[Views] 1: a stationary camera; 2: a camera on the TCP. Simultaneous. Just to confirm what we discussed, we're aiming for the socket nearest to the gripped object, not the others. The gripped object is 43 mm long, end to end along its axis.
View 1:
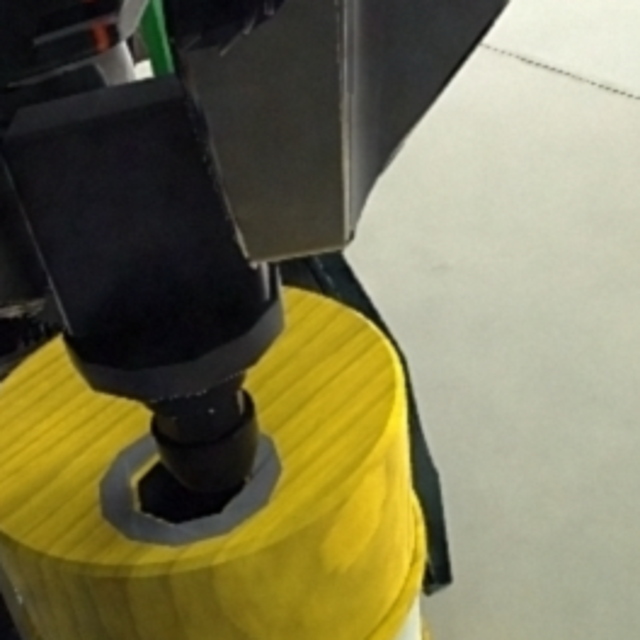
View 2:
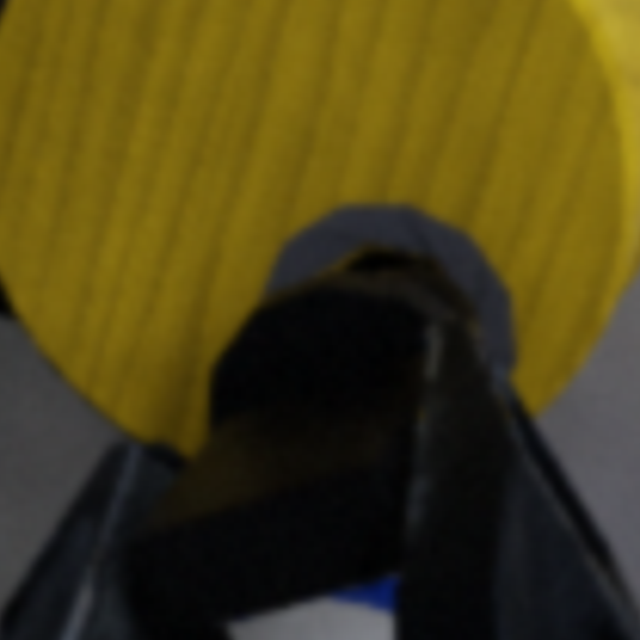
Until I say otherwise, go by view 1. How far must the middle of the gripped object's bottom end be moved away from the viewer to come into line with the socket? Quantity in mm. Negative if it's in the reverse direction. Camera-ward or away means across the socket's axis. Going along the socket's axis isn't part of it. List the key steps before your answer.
View 1: leading end at (216, 464), socket at (188, 477)
View 2: leading end at (421, 320), socket at (387, 329)
Let g be the gap along the axis, d the offset away from view 1's camera, and s the offset to the right in view 1
s ≈ 3.5 mm
In view 1 it looks 0.4 mm out along the axis: 0.75 g + 0.66 d - 0.02 s = 0.4
In view 2 it looks 1.9 mm across the axis (right is positive): -0.95 d + 0.33 s = 1.9
Solving: g = 1.3 mm, d = -0.8 mm
=> +0.8

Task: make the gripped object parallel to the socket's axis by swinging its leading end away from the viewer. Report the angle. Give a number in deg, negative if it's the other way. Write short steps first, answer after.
If it were straight, the gripped object would be seen about 49° from end-on
It's seen about 48° from end-on
Its back end leans 49 - 48 = 1° toward the viewer, so its leading end points away from the viewer
=> -1
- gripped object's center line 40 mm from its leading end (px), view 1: (120, 133)
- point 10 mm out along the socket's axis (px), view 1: (168, 412)
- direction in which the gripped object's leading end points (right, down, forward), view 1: [0.24, 0.70, 0.67]
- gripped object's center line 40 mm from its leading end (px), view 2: (283, 538)
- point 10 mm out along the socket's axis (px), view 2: (356, 371)
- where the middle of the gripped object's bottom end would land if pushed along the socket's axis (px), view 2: (425, 315)
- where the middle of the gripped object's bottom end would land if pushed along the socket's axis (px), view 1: (218, 472)
